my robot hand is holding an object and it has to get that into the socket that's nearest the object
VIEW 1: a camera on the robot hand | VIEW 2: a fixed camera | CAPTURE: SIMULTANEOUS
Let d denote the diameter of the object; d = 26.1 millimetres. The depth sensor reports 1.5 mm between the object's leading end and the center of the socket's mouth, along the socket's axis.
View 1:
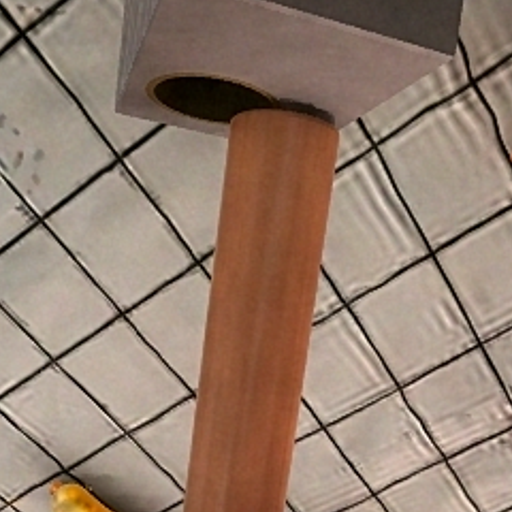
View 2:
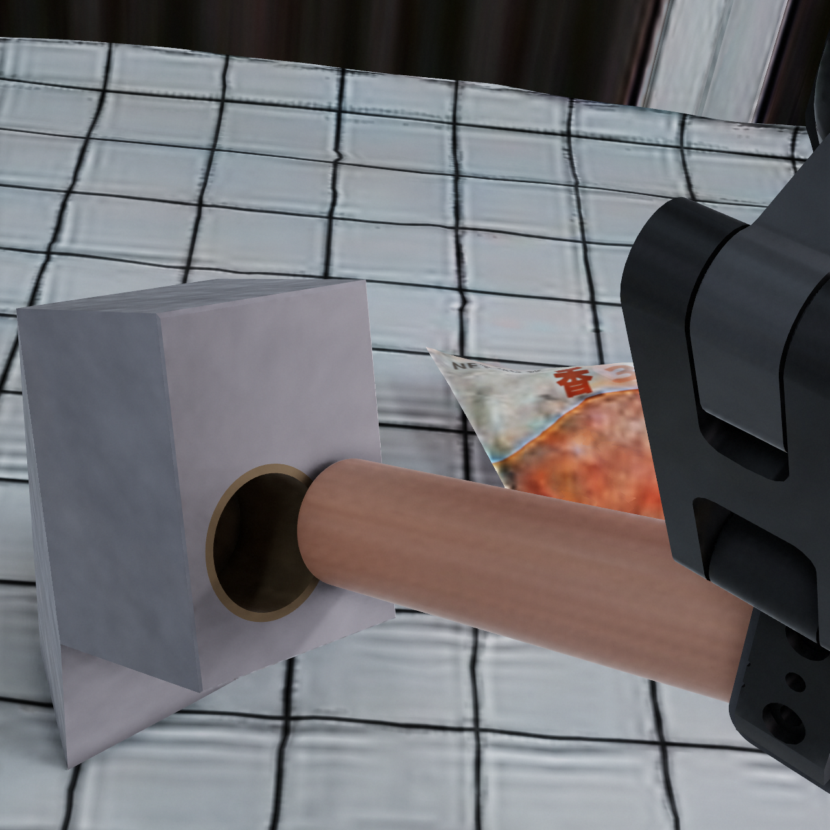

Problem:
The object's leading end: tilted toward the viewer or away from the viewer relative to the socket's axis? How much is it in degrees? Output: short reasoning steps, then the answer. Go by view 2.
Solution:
If it were straight, the object would be seen about 42° from end-on
It's seen about 44° from end-on
Its tail end leans 44 - 42 = 2° away from the viewer, so its leading end points toward the viewer
Answer: 2° toward

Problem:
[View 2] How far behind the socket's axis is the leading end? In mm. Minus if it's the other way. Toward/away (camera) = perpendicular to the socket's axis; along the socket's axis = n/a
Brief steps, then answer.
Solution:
View 2: leading end at (342, 521), socket at (270, 542)
View 1: leading end at (285, 125), socket at (214, 101)
Let g be the gap along the axis, d the offset away from view 2's camera, and s the offset downward in view 2
s ≈ -7.1 mm
In view 2 it looks 13.4 mm out along the axis: 0.64 g + 0.77 d + 0.01 s = 13.4
In view 1 it looks 2.5 mm out along the axis: 0.95 g + 0.18 d + 0.26 s = 2.5
Solving: g = 1.5 mm, d = 16.3 mm
Answer: 16.3

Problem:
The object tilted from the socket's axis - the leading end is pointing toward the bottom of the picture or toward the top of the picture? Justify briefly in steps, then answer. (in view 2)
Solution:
Leading end at (342, 521)
50 mm back along its center line: (529, 567)
If it were straight, that would be at (527, 555)
The difference has a component of 11.2 px toward the bottom of the picture
At about 5.6 px/mm, that's 11.2 / 5.6 = 2.0 mm
Its tail end leans asin(2.0 / 50) = 2° that way, so its leading end points toward the top of the picture
Answer: up
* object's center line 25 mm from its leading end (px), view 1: (271, 233)
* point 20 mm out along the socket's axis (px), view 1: (203, 191)
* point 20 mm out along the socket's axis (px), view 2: (337, 557)
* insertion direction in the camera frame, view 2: [-0.70, -0.07, 0.71]
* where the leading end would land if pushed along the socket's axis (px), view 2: (338, 520)
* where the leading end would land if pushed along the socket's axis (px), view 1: (286, 118)
